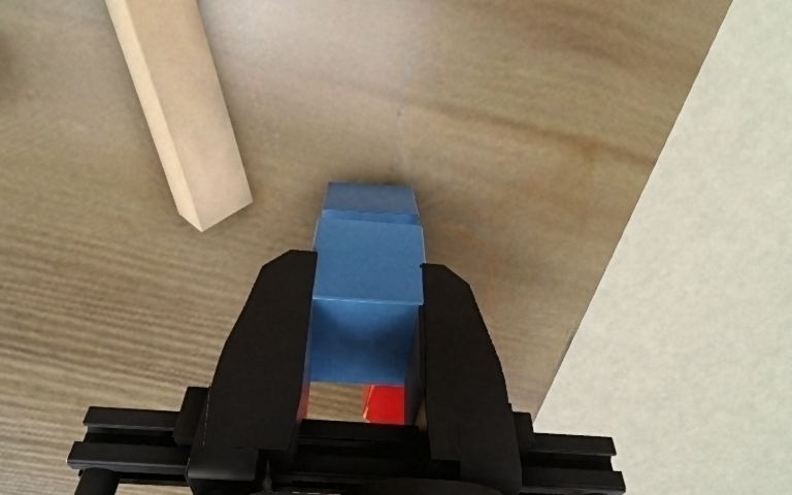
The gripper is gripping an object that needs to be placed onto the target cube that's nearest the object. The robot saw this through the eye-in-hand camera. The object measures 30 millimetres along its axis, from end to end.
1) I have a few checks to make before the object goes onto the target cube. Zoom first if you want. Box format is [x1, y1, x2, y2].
[270, 130, 550, 410]
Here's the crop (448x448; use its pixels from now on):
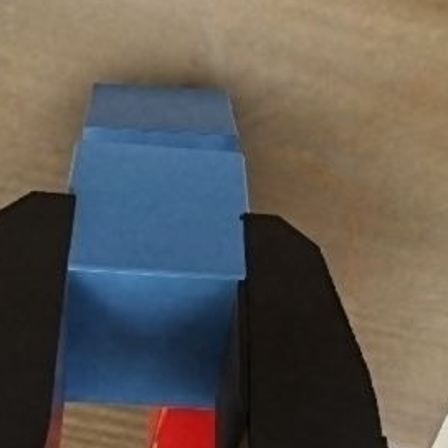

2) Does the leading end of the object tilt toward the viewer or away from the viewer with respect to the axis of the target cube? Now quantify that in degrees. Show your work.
If it were straight, the object would be seen about 25° from end-on
It's seen about 39° from end-on
Its back end leans 39 - 25 = 14° away from the viewer, so its leading end points toward the viewer
Final answer: Toward, 14 deg

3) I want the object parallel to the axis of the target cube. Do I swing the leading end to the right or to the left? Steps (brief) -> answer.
Leading end at (154, 212)
20 mm back along its center line: (150, 296)
If it were straight, that would be at (154, 270)
The difference has a component of 3.6 px to the left
At about 6.69 px/mm, that's 3.6 / 6.69 = 0.5 mm
Its back end leans asin(0.5 / 20) = 1° that way, so its leading end points to the right
Final answer: Left

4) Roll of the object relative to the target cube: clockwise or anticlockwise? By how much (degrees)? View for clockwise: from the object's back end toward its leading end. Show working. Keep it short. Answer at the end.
Across its leading end, its midline runs from (74, 206) to (233, 218)
Matched to the target cube, that would run from (74, 208) to (233, 217)
So it's rolled about 1° clockwise
Final answer: Clockwise, 1 deg

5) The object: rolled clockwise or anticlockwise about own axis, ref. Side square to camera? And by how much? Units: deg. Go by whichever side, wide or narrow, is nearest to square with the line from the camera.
Clockwise, 2 deg

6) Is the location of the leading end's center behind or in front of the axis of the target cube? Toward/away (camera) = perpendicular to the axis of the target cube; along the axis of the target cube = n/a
In front
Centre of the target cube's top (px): (156, 203)
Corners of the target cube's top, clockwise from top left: (82, 126), (239, 134), (225, 275), (78, 268)
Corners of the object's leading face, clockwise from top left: (75, 137), (244, 150), (223, 278), (72, 268)
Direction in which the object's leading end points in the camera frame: [-0.01, -0.61, 0.79]
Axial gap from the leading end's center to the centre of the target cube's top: 18.3 mm
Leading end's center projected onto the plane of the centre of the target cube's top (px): (154, 171)
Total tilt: 14 deg
